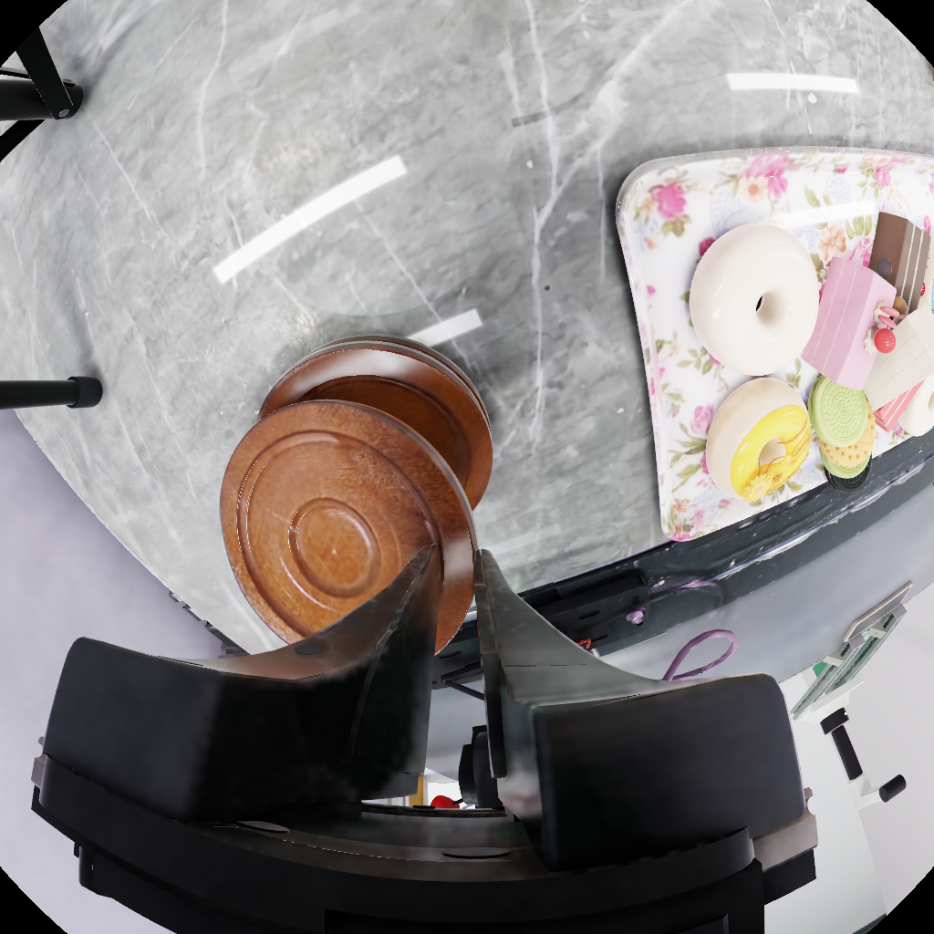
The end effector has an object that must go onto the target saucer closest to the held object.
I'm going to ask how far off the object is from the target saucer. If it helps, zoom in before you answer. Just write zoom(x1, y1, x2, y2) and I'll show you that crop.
zoom(30, 140, 570, 680)
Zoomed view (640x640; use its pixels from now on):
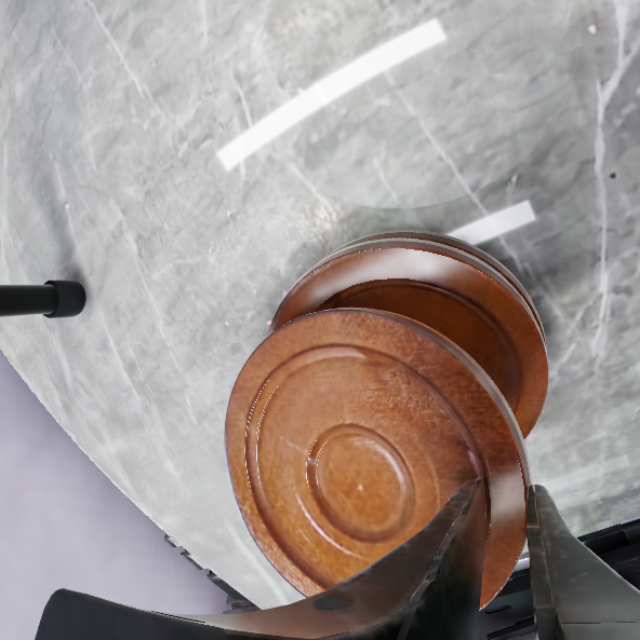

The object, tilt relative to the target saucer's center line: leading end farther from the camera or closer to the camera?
Farther

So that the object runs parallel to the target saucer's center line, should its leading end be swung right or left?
Left

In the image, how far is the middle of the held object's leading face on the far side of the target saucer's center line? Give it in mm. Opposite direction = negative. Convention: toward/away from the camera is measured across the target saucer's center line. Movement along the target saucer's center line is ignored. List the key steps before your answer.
Leading end at (368, 477), target saucer at (402, 385)
Gap along the axis ≈ 41.2 mm
Pushed straight on, it lands at (386, 402)
Its miss has a component of 19.8 px farther from the camera
Scale that way ≈ 2.02 px/mm
Offset = 19.8 / 2.02 = 9.8 mm
So: 9.8
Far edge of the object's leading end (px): (331, 589)
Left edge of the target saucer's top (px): (264, 351)
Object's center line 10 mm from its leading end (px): (354, 487)
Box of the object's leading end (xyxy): [244, 308, 533, 614]
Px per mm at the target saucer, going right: 2.6
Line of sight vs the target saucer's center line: 37°
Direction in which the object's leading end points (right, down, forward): [0.21, -0.19, 0.96]
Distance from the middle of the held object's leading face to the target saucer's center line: 10.9 mm
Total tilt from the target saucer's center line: 29°
